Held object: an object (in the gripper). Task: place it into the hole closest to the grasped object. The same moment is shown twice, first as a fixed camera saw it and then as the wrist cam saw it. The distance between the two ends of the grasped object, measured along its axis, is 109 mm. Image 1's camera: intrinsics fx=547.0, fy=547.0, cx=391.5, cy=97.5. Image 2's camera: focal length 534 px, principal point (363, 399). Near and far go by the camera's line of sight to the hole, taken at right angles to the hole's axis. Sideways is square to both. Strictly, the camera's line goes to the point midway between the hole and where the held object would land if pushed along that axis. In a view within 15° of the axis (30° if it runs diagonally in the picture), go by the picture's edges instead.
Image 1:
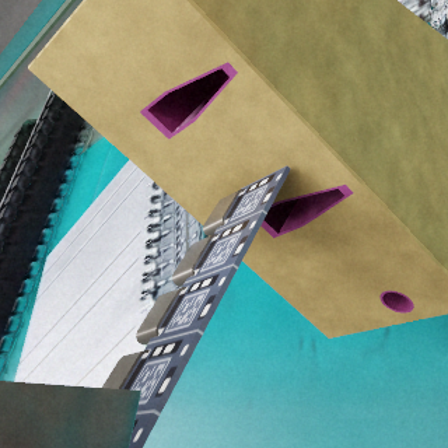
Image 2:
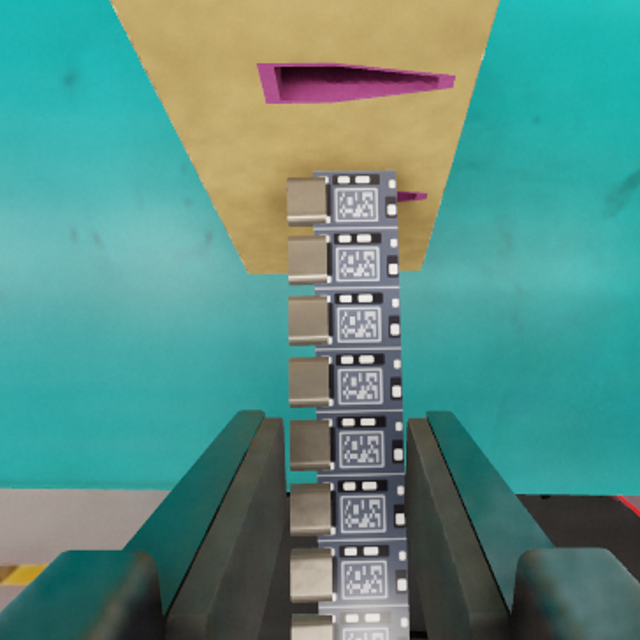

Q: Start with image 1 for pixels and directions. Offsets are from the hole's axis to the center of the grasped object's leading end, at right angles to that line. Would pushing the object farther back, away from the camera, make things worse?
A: No

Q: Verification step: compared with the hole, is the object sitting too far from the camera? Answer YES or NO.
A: NO

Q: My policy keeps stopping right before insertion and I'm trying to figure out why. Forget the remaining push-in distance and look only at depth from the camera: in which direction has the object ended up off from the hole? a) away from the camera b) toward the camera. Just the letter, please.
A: b

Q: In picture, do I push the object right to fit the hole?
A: Yes

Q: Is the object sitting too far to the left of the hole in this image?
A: Yes

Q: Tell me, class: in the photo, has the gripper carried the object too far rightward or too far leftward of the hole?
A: It has carried it too far leftward.

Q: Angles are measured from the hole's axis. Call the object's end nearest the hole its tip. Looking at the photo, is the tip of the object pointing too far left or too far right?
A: It's pointing too far left.
